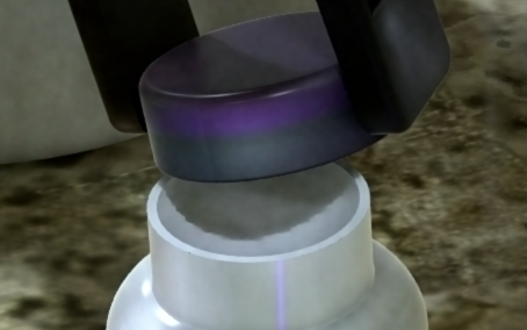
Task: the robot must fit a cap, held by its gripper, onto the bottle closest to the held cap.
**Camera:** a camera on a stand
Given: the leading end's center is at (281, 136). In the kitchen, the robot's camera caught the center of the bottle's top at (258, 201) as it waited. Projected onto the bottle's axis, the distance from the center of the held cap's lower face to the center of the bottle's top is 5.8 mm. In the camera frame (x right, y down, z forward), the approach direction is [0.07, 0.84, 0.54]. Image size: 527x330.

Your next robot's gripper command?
Swing the cap's back end 8° right and 13° to the near side, pivoting on its leading end. Move the cap 4.2 mm left and 8.9 mm to the near side. Then guide it straight on.
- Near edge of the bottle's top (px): (261, 262)
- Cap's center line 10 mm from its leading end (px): (267, 75)
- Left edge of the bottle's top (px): (145, 208)
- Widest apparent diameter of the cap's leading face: 257 px
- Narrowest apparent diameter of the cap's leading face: 78 px
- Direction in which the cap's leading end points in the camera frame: [0.21, 0.92, 0.32]
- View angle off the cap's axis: 72°
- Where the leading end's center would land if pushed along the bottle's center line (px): (283, 168)
